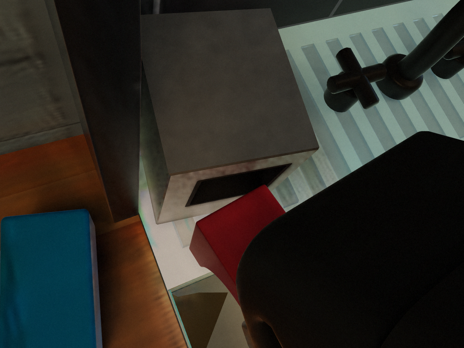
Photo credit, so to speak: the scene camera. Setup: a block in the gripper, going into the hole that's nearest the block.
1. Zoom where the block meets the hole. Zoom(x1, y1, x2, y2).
zoom(80, 80, 320, 320)
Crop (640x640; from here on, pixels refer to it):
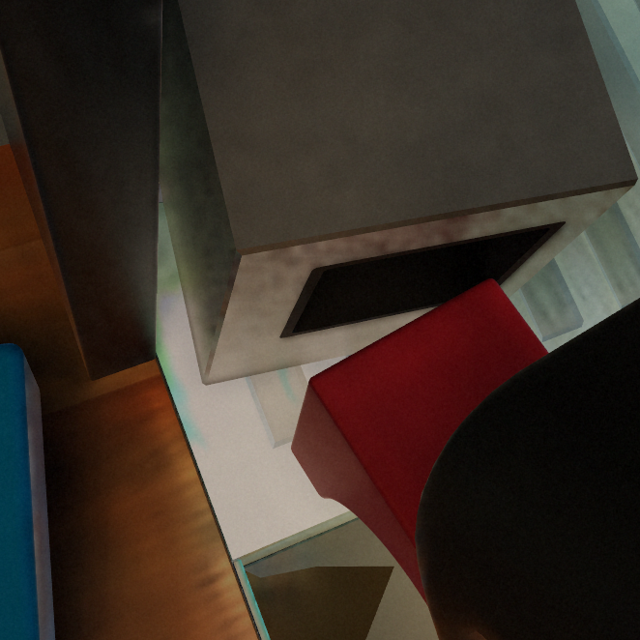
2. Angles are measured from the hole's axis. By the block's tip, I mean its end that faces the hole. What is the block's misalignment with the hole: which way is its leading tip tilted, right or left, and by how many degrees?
Left, 19 degrees
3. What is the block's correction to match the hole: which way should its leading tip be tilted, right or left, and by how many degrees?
Right, 19 degrees
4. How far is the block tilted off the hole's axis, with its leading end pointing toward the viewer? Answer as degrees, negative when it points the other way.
-4
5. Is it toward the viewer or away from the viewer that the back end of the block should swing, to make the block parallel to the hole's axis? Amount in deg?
Away, 4 deg
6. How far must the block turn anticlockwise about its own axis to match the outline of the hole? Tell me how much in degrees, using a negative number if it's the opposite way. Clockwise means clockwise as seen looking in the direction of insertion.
1
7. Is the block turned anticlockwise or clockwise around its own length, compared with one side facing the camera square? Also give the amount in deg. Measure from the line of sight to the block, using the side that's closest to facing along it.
Clockwise, 20 deg
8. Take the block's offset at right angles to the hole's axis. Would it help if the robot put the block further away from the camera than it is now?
No
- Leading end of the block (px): (386, 364)
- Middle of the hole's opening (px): (413, 283)
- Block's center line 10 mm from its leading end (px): (425, 422)
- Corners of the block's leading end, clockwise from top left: (306, 377), (493, 273), (447, 354), (287, 447)
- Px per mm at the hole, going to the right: 6.9
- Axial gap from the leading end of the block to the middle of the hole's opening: 10.0 mm
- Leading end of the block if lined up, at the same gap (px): (432, 349)
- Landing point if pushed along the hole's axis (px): (368, 298)
